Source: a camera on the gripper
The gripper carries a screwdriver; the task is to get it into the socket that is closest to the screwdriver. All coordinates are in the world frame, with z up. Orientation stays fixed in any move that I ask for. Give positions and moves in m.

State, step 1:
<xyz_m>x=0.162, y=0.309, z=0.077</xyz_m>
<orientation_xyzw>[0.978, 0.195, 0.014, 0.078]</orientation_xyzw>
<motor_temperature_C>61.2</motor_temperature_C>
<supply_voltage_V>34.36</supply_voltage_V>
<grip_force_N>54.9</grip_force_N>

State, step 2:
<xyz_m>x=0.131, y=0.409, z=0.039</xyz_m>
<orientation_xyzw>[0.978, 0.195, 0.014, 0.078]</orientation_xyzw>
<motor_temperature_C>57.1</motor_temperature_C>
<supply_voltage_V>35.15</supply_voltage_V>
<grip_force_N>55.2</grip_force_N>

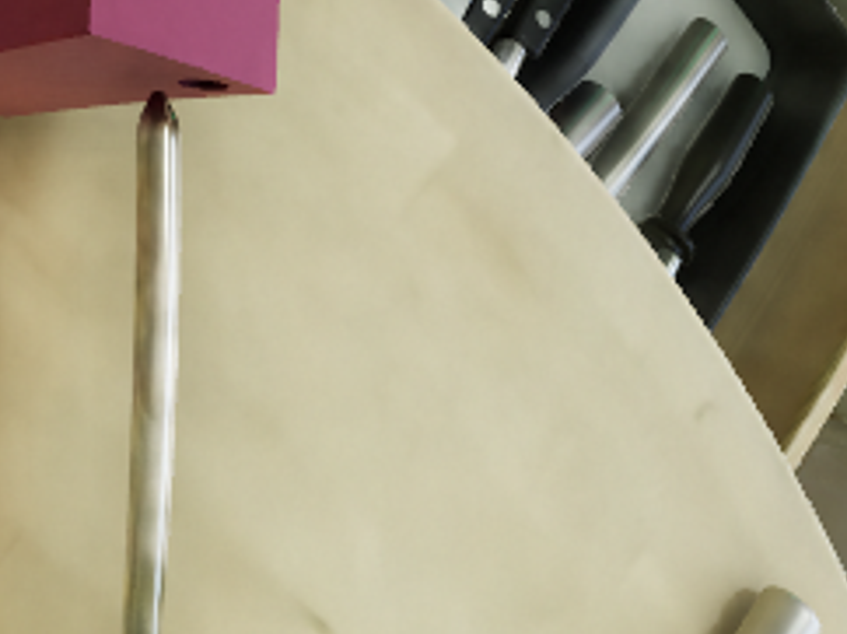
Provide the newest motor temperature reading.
57.1 C
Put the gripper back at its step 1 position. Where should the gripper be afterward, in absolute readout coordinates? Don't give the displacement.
x=0.162, y=0.309, z=0.077
